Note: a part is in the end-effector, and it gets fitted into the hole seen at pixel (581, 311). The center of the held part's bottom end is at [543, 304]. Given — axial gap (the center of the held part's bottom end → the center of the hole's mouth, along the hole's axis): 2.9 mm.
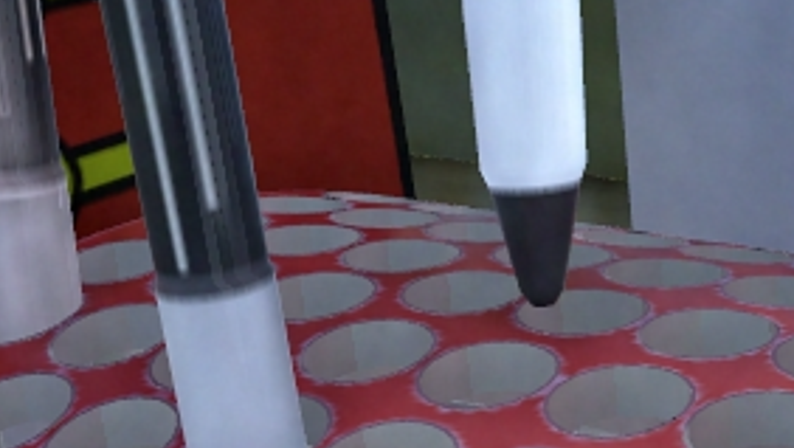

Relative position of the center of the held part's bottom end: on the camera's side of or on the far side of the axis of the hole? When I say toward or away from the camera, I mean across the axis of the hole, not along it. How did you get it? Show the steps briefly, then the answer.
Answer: Bottom at [543, 304], hole at [581, 311]
Gap along the axis ≈ 2.9 mm
Pushed straight in, it lands at [545, 332]
Its miss has a component of 17.8 px towards the camera
Scale that way ≈ 3.34 px/mm
Offset = 17.8 / 3.34 = 5.3 mm
=> camera's side
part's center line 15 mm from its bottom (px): [531, 148]
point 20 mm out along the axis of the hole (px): [567, 113]
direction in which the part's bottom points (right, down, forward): [0.08, 0.95, 0.30]
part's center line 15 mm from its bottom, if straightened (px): [531, 152]
